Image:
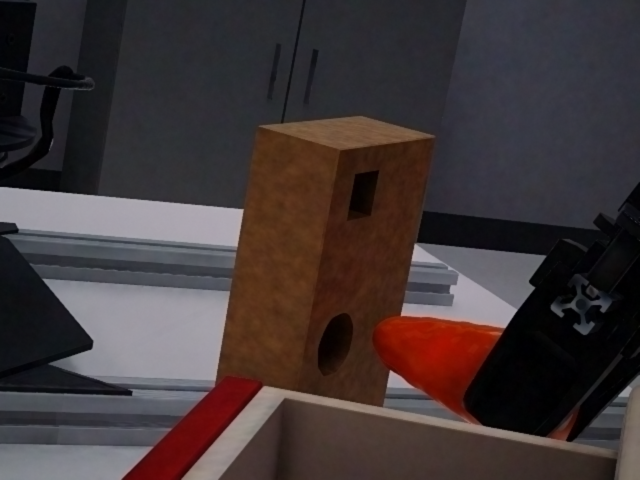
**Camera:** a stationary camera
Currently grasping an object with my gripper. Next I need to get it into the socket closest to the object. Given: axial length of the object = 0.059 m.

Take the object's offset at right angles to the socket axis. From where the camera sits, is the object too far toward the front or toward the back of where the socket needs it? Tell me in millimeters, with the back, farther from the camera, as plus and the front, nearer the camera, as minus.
+5.0 mm

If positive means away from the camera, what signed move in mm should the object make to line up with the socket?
-5.0 mm

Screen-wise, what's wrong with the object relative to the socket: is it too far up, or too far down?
It's too far up on the screen.

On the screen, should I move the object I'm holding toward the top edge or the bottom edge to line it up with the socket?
bottom

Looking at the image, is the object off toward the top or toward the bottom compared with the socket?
It's off toward the top of the image.
